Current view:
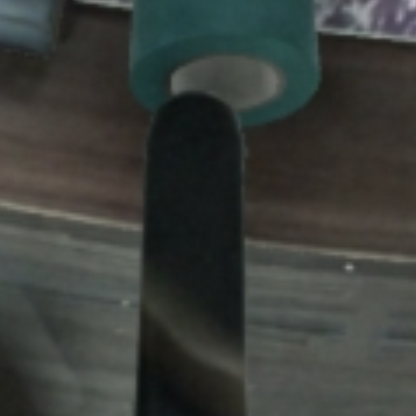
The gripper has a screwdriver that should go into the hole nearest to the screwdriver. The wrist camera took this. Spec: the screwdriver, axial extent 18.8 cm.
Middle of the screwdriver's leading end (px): [194, 97]
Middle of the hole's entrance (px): [224, 84]
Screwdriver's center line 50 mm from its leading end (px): [192, 347]
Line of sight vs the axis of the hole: 59 degrees
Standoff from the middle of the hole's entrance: 3 mm
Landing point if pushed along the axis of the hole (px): [195, 83]
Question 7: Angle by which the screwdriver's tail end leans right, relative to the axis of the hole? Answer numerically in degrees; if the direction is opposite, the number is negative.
0
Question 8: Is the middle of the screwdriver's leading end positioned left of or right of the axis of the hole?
Left
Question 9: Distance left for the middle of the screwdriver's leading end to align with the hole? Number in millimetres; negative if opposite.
-6
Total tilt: 0 degrees
